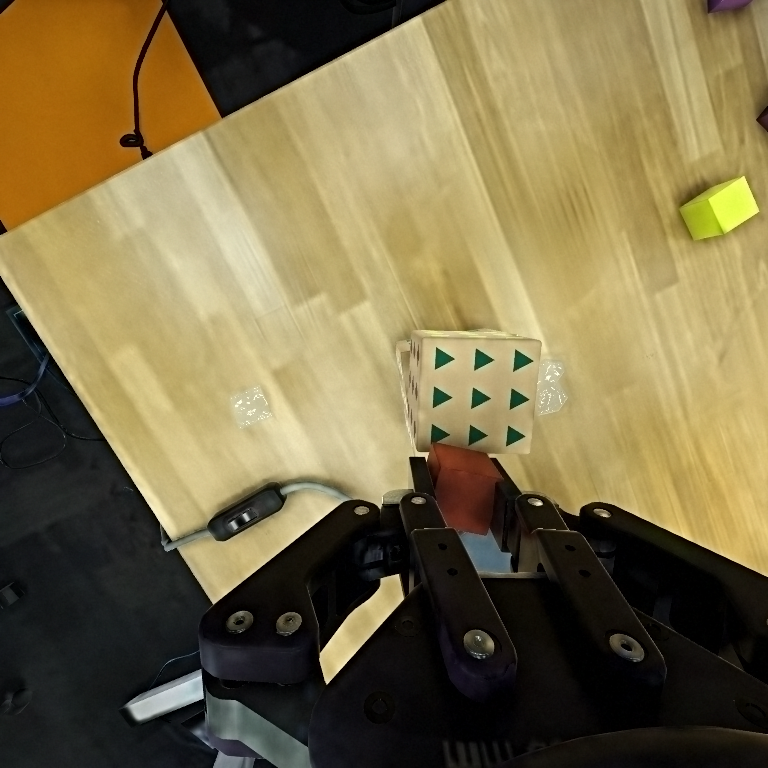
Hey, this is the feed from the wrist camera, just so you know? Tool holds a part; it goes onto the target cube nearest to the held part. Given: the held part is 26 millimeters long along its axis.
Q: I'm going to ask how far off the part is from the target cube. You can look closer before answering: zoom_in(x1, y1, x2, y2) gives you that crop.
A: zoom_in(200, 160, 640, 600)
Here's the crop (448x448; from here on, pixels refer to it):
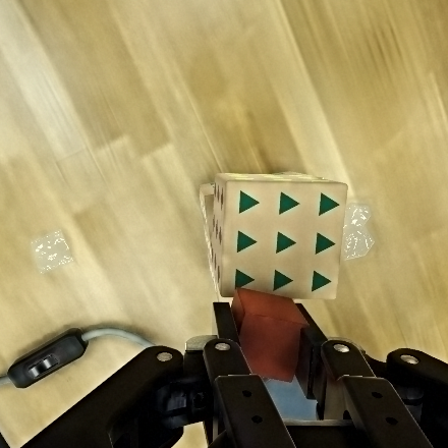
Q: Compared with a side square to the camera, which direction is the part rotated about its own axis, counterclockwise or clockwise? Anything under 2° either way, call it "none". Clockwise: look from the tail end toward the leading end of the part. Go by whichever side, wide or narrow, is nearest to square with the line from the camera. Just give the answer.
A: Clockwise
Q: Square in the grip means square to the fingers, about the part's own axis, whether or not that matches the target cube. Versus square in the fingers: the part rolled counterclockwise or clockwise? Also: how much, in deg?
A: Clockwise, 12°
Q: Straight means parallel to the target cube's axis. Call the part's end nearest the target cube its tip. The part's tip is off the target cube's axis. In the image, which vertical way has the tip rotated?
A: Up
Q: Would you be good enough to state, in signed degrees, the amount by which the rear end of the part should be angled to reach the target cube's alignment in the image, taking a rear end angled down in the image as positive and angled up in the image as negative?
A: -2°
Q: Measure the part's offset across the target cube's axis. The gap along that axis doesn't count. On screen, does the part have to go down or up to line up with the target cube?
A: Up
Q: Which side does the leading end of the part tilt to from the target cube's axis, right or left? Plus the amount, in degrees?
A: Right, 1°
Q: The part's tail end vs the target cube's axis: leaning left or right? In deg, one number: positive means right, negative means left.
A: -1
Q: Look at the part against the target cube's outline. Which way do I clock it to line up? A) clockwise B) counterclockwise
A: B
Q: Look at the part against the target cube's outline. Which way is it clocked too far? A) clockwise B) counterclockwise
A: A
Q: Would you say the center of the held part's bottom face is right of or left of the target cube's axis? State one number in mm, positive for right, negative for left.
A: -12
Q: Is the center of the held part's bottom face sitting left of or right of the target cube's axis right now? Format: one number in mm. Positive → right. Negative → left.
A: -12
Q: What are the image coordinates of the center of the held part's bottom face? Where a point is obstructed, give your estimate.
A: (256, 317)
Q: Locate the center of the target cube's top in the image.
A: (283, 242)
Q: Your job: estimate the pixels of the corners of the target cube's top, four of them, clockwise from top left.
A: (226, 180), (349, 184), (336, 300), (220, 298)
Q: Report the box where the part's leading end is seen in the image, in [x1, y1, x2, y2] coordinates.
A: [222, 286, 292, 348]
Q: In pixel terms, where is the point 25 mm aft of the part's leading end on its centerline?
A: (268, 347)
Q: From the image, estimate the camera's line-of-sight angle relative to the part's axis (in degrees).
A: 28°
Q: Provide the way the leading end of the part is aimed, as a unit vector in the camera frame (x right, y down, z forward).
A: [0.00, -0.23, 0.97]
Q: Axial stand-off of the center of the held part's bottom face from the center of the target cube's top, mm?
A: 7 mm
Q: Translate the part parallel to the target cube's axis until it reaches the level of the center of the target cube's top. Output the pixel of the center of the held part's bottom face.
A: (253, 311)
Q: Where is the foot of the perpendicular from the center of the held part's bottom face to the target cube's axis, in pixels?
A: (287, 246)
